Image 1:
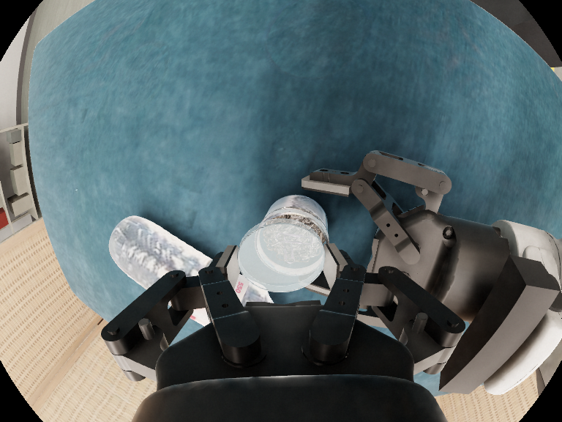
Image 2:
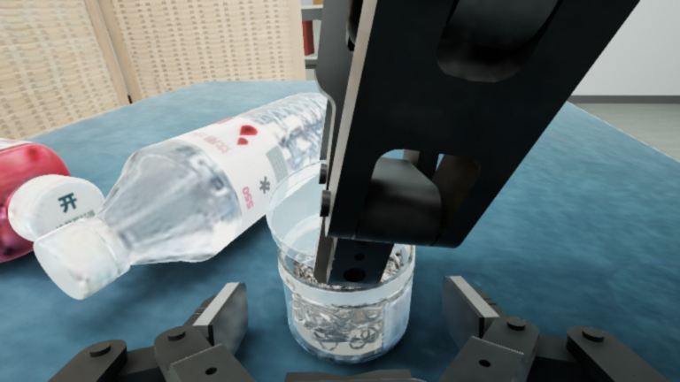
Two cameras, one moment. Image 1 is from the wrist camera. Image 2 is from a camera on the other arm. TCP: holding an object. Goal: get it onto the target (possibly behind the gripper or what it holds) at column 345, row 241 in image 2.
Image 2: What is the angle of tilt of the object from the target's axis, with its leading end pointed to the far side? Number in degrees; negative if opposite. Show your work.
If it were straight, the object would be seen about 58° from end-on
It's seen about 48° from end-on
Its back end leans 58 - 48 = 10° to the near side, so its leading end points to the far side
So: +10
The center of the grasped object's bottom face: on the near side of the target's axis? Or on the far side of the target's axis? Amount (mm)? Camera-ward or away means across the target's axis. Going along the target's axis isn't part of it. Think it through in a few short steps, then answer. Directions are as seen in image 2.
Image 2: leading end at (343, 211), target at (345, 241)
Image 1: leading end at (281, 256), target at (291, 247)
Let g be the gap along the axis, d the offset away from image 2's camera, and s the offset to the right in image 2
s ≈ -0.7 mm
In image 2 it looks 12.7 mm out along the axis: 0.8 g + 0.61 d = 12.7
In image 1 it looks -5.3 mm across the axis (right is positive): -0.98 d - 0.18 s = -5.3
Solving: g = 11.7 mm, d = 5.5 mm
So: Far side, 5.5 mm
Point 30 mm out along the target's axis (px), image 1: (284, 271)
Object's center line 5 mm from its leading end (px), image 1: (281, 260)
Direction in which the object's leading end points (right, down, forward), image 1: [-0.02, -0.44, 0.90]
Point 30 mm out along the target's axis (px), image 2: (344, 178)
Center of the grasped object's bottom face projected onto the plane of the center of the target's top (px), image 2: (344, 234)
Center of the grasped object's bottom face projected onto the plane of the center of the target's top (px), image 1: (283, 247)
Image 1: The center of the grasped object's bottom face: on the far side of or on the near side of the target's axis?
Far side
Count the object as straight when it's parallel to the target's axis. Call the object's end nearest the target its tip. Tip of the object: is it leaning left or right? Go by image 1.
Left.
